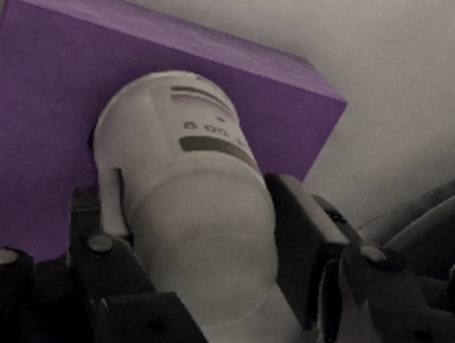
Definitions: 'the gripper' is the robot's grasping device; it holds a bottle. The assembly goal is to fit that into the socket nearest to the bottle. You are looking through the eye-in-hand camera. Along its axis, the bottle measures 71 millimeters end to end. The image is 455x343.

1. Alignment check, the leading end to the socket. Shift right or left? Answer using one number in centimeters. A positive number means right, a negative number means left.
-0.32
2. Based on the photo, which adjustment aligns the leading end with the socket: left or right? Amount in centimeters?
left, 0.32 cm
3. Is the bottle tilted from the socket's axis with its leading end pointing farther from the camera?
yes
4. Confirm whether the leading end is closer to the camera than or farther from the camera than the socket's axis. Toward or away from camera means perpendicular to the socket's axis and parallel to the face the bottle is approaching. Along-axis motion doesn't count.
closer
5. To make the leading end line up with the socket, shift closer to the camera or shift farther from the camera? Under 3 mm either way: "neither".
farther
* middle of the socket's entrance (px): (158, 152)
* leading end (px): (165, 140)
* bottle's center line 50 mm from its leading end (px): (194, 226)
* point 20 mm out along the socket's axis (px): (167, 186)
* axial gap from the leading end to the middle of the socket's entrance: 0.44 cm
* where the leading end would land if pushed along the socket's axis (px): (163, 133)
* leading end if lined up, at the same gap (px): (160, 159)
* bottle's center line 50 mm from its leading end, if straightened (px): (196, 240)
